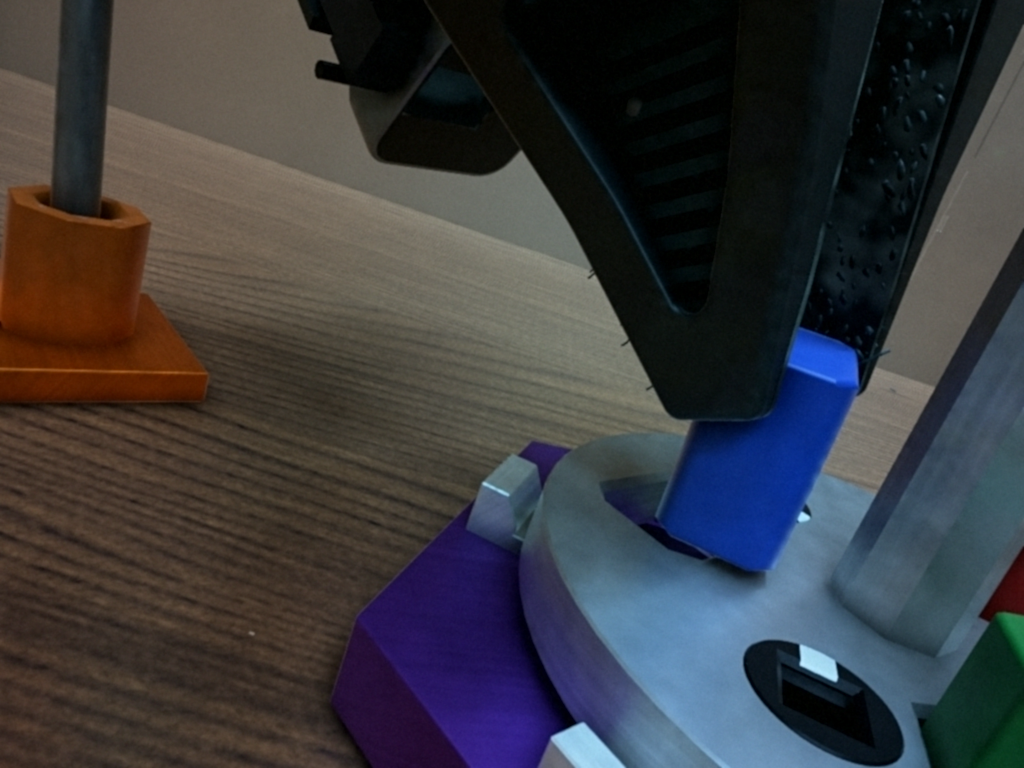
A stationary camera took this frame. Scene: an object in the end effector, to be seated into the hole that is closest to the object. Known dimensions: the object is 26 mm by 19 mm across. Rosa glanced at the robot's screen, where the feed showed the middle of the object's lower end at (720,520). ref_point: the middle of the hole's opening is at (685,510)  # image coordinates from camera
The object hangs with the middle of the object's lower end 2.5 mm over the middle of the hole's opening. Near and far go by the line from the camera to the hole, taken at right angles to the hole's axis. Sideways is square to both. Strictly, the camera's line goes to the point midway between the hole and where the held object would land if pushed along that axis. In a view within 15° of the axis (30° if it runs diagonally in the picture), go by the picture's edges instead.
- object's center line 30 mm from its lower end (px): (791,355)
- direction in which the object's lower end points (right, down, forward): [-0.25, 0.90, 0.37]
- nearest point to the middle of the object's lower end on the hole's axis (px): (690,498)
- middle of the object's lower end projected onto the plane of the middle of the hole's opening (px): (714,533)
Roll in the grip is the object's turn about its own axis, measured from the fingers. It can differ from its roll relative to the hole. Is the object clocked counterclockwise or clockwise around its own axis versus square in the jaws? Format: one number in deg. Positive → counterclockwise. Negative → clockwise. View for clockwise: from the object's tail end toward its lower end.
24
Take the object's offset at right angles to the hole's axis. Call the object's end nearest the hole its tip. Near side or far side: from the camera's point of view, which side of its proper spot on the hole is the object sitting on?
Near side
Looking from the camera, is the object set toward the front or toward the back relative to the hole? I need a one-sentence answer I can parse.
It is set toward the front.
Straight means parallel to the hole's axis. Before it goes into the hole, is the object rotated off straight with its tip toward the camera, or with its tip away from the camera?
It's rotated with its tip away from the camera.
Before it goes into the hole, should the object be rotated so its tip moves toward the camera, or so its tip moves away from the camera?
It should be rotated so its tip moves toward the camera.
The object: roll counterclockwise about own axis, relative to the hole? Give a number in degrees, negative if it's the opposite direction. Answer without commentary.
25
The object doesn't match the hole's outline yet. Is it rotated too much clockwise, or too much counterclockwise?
It's rotated too much counterclockwise.
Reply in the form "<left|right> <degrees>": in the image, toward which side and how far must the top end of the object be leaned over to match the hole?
right 2
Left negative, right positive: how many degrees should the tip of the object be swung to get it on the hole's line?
-2°
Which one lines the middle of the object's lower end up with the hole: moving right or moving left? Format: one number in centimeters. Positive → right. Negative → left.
-0.59
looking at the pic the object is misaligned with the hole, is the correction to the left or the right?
to the left
